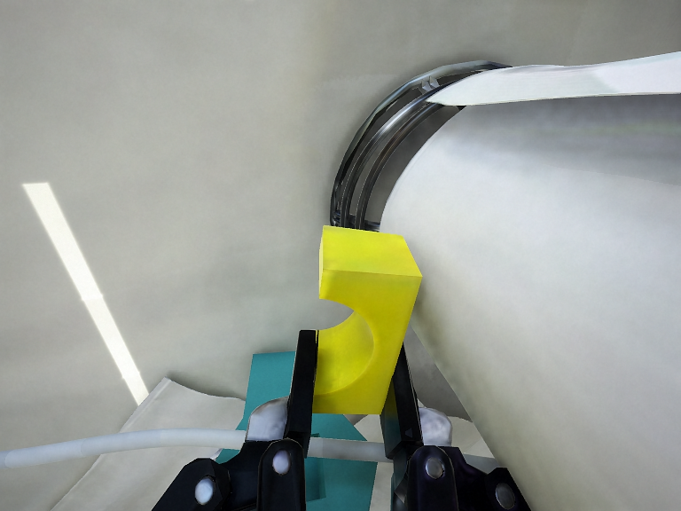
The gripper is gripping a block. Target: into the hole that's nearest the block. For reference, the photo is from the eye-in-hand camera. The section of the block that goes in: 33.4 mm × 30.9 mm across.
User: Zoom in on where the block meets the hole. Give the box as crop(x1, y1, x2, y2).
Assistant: crop(160, 111, 560, 511)
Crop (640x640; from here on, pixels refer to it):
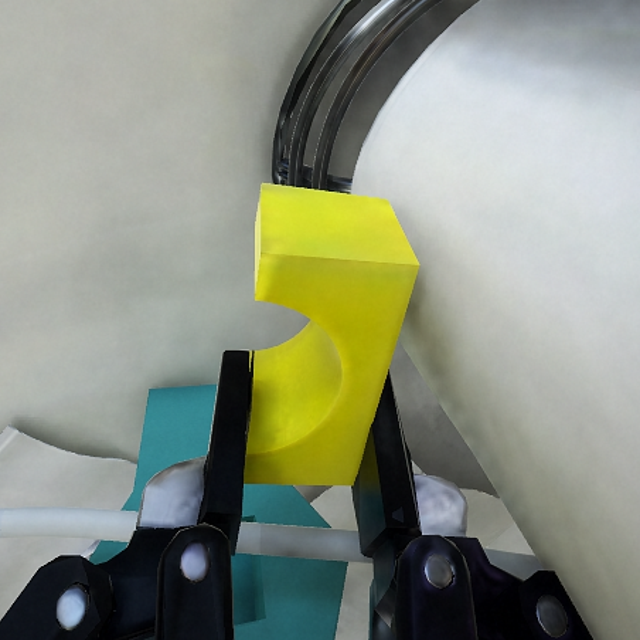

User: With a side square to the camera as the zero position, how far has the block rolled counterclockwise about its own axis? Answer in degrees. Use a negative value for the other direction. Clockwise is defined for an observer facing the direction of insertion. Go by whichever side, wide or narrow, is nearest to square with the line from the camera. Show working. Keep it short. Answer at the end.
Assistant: Across its leading end, its midline runs from (236, 424) to (351, 431)
Square to the camera, that would run from (238, 414) to (352, 441)
So it's rolled about 13° counterclockwise
Final answer: +13

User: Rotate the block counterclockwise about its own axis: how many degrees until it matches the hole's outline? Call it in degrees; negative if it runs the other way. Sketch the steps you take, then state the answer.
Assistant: Across its leading end, its midline runs from (236, 424) to (351, 431)
Matched to the hole, that would run from (236, 433) to (348, 422)
So it's rolled about 11° clockwise
Final answer: +11

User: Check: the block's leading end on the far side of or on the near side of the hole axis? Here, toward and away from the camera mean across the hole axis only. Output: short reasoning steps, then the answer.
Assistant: Leading end at (294, 427), hole at (218, 570)
Gap along the axis ≈ 82.1 mm
Pushed straight in, it lands at (260, 596)
Its miss has a component of 18.4 px to the near side
Scale that way ≈ 3.22 px/mm
Offset = 18.4 / 3.22 = 5.7 mm
Final answer: Near side

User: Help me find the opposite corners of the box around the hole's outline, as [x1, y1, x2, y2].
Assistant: [170, 515, 264, 638]

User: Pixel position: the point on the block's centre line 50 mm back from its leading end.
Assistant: (327, 266)

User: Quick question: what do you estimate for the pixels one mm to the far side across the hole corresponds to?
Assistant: 3.1

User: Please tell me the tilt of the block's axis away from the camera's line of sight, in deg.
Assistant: 42°

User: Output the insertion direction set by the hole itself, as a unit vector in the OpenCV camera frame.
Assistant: [-0.14, 0.88, 0.45]

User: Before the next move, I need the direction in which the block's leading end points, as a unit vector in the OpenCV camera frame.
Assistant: [-0.14, 0.88, 0.45]

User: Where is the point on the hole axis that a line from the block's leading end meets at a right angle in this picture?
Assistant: (240, 401)

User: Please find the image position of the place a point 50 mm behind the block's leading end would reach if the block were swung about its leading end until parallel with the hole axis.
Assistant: (327, 266)
